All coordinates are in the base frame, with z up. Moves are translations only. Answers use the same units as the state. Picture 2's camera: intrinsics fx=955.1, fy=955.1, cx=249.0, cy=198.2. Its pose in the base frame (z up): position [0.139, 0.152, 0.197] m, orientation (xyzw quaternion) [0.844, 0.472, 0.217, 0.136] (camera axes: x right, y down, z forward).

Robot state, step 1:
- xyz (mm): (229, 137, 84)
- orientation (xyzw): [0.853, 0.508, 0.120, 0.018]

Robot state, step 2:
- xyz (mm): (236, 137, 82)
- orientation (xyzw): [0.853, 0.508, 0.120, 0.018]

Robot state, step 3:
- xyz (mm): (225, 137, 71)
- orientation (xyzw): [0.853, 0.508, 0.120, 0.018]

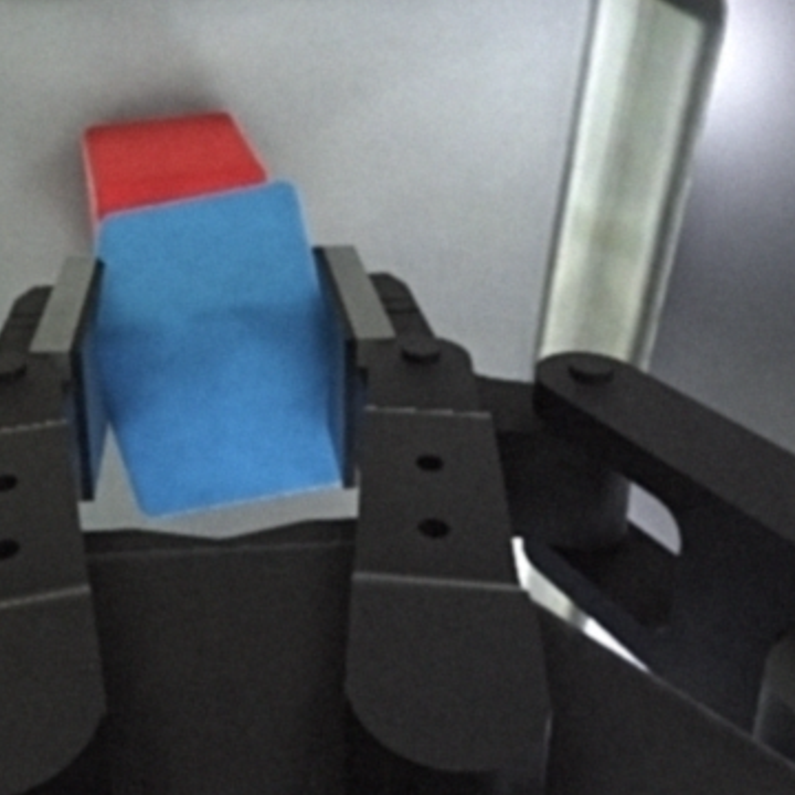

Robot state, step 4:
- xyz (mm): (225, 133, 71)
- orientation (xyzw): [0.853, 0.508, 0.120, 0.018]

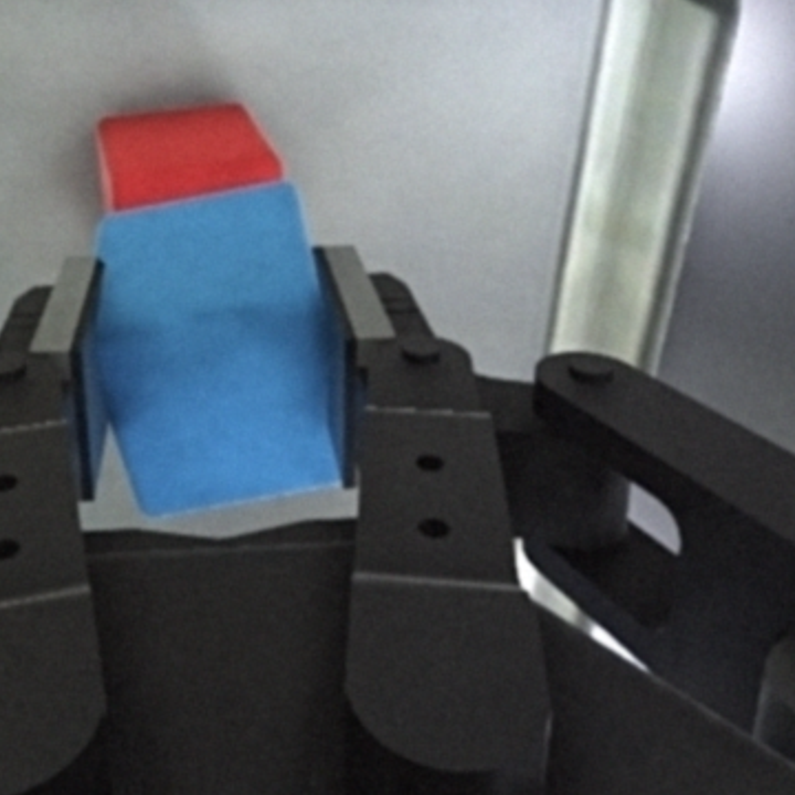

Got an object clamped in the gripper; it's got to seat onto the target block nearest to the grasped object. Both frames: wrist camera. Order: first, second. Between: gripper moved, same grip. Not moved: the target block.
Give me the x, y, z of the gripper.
(225, 133, 71)
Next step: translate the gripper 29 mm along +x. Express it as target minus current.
(29, 0, 0)
